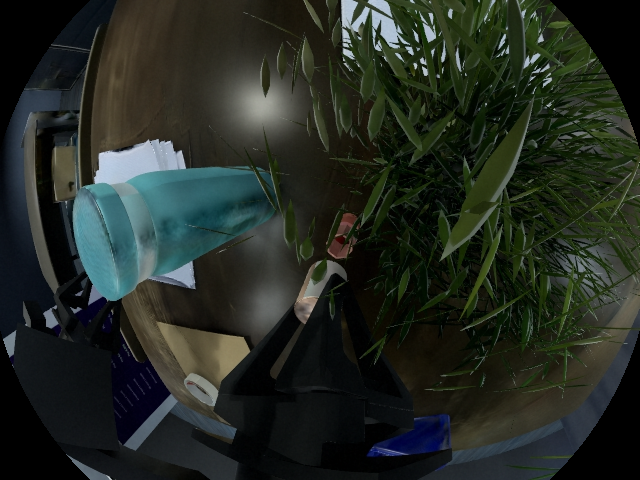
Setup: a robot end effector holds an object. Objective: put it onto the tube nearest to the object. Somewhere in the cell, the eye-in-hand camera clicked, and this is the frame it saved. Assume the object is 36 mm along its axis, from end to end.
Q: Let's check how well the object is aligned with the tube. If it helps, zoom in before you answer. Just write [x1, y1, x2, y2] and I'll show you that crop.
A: [260, 220, 370, 330]
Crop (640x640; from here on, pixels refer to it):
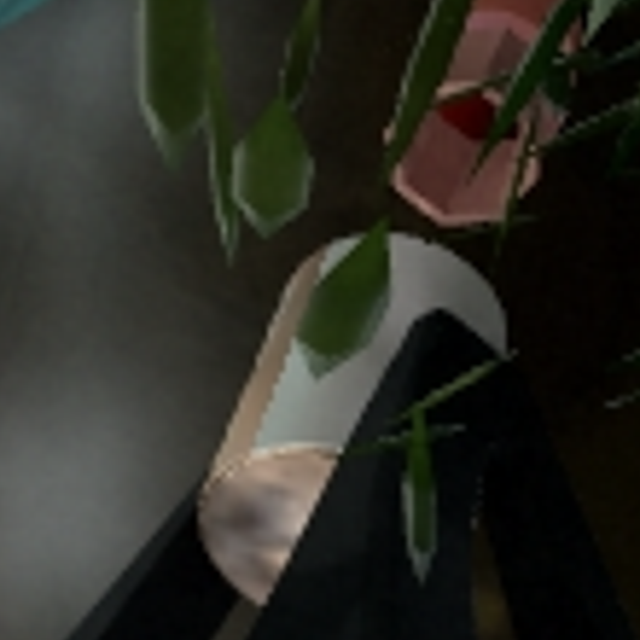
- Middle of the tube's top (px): (461, 154)
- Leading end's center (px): (394, 325)
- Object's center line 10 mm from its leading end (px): (378, 379)
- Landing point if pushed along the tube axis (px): (433, 230)
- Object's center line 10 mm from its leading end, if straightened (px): (377, 365)
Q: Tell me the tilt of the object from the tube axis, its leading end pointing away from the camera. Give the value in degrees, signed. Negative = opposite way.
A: -10
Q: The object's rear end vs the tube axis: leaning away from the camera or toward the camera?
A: Away
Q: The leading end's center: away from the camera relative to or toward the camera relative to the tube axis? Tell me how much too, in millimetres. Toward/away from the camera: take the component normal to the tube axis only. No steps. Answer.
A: Away, 12 mm
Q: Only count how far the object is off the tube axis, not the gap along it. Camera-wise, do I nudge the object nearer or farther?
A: nearer
